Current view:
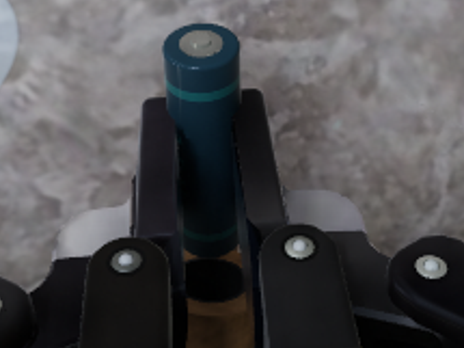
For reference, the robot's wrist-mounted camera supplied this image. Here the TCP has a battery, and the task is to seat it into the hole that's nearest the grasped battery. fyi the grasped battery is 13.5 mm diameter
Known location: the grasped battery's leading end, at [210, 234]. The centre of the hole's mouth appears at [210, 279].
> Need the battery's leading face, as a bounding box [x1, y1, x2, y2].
[177, 210, 243, 260]
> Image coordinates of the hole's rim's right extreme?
[244, 281]
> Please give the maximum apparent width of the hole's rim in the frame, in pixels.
70 px
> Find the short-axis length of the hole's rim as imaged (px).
41 px
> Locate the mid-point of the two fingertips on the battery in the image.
[205, 133]
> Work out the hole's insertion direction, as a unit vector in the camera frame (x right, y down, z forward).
[-0.11, 0.95, 0.31]
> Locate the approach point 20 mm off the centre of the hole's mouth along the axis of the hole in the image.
[218, 192]
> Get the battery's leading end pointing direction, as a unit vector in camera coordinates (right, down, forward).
[-0.02, 0.81, 0.58]
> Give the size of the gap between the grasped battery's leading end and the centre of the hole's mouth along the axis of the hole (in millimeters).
8 mm
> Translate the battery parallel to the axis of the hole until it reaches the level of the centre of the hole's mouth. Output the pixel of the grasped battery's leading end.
[207, 267]
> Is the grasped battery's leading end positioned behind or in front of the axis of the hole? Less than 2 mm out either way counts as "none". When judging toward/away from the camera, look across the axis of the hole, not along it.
behind
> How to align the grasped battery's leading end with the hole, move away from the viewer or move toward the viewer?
toward
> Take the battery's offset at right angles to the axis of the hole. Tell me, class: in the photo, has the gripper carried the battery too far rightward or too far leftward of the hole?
It has carried it too far leftward.
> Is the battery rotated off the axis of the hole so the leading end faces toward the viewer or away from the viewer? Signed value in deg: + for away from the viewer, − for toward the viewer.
18
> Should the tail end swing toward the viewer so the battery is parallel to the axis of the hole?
no
